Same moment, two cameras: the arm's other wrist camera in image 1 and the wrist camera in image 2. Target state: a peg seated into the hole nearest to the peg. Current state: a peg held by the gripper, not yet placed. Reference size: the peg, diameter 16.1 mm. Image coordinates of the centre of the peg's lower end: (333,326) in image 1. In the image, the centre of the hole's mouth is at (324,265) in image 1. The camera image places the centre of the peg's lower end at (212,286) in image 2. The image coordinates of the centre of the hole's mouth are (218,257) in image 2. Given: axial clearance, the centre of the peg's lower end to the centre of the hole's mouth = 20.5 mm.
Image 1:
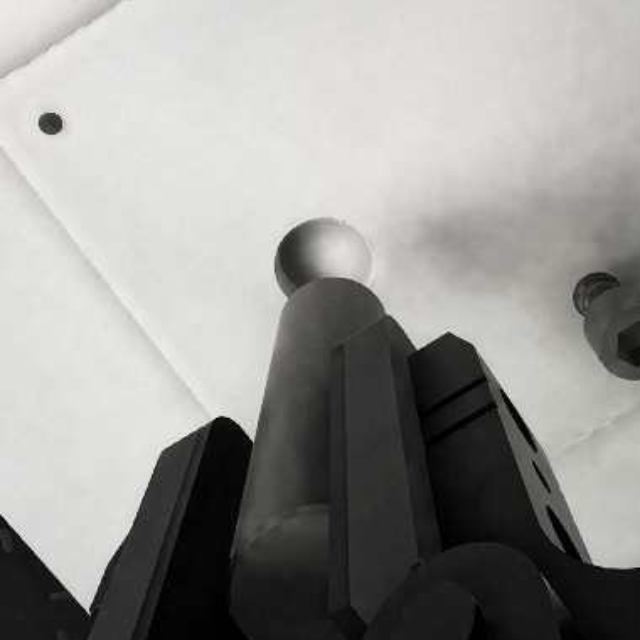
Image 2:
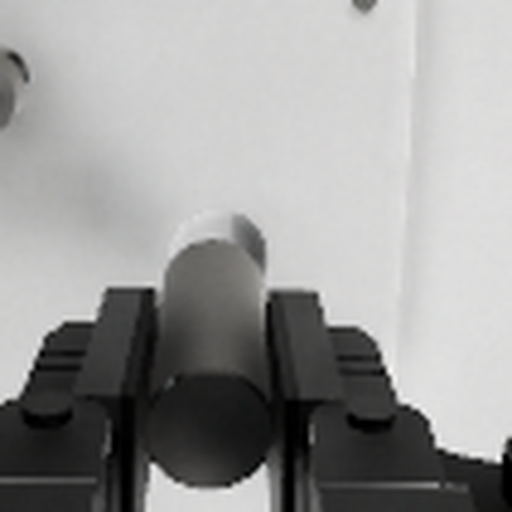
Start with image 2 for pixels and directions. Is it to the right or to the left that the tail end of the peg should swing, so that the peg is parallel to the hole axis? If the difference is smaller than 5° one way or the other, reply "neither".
neither

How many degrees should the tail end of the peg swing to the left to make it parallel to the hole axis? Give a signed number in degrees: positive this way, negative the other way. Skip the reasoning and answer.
+1

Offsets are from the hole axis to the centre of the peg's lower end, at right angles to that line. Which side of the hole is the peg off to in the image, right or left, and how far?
Left, 0.7 mm

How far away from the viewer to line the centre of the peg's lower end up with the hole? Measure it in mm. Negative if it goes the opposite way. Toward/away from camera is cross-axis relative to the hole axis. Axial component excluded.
+2.3

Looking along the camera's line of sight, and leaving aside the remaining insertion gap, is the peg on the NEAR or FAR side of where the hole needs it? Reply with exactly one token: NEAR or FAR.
NEAR

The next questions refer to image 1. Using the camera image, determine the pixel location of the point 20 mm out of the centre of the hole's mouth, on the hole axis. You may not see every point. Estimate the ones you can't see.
(321,314)

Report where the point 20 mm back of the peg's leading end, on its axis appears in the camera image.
(329,401)

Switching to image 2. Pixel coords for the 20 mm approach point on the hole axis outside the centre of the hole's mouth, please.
(216,299)

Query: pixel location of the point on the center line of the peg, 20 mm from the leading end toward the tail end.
(211,335)

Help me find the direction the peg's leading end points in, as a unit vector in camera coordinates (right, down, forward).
[-0.01, -0.26, 0.97]

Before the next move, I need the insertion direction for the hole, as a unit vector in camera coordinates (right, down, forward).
[0.00, -0.27, 0.96]

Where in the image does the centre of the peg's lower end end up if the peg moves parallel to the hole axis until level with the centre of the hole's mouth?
(215,244)

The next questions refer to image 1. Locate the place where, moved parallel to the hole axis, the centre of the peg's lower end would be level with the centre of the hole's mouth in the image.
(335,274)
